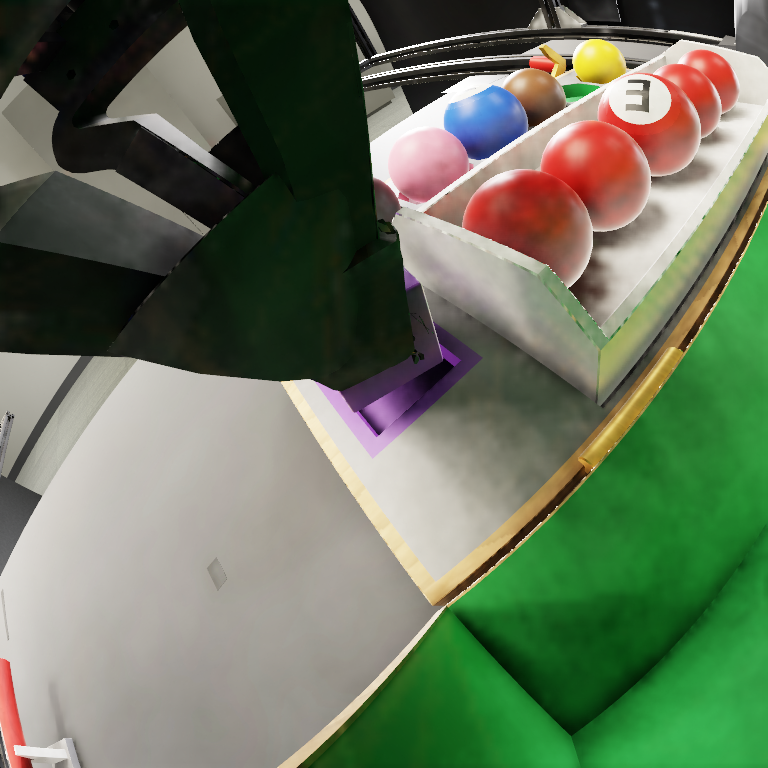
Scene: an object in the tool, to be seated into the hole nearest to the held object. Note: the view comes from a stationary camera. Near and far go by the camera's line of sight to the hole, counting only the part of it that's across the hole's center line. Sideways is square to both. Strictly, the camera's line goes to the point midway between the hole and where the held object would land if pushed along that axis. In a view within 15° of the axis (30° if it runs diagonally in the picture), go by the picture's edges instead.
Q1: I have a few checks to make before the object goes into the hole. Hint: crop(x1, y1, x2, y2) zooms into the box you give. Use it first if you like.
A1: crop(260, 250, 490, 480)
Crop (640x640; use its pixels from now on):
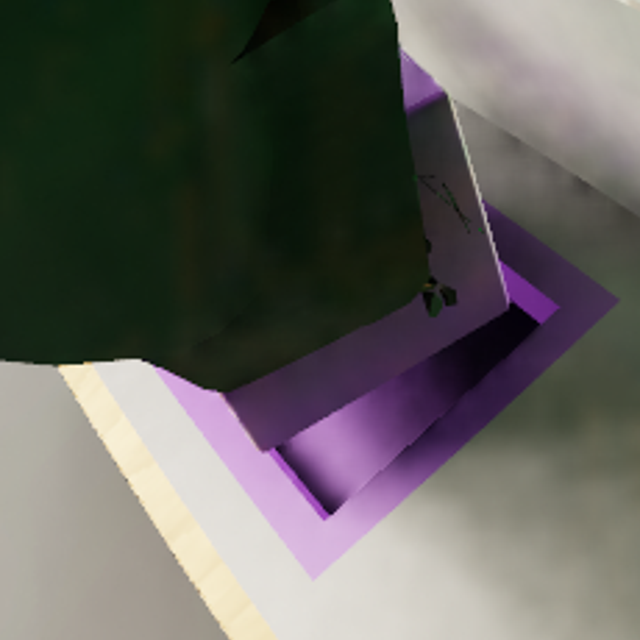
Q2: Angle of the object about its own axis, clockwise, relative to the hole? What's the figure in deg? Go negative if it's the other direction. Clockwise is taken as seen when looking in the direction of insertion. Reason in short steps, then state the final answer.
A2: Across its lower end, its midline runs from (212, 364) to (445, 229)
Matched to the hole, that would run from (219, 375) to (436, 220)
So it's rolled about 7° clockwise
Answer: 7
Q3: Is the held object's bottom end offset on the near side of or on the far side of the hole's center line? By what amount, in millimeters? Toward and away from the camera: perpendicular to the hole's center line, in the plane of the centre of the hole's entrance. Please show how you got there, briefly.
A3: Lower end at (329, 296), hole at (357, 330)
Gap along the axis ≈ 5.7 mm
Pushed straight in, it lands at (358, 333)
Its miss has a component of 3.1 px to the near side
Scale that way ≈ 8.66 px/mm
Offset = 3.1 / 8.66 = 0.4 mm
Answer: near side, 0.4 mm
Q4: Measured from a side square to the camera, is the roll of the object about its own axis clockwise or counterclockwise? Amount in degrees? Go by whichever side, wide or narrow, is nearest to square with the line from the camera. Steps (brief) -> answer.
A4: Across its lower end, its midline runs from (212, 364) to (445, 229)
Square to the camera, that would run from (208, 354) to (451, 237)
So it's rolled about 6° counterclockwise
Answer: counterclockwise, 6 degrees
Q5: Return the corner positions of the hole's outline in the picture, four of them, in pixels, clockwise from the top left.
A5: (186, 347), (387, 173), (559, 311), (320, 523)
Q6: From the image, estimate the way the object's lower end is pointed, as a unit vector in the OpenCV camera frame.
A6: [0.29, 0.57, 0.77]
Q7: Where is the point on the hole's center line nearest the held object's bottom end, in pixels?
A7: (328, 293)
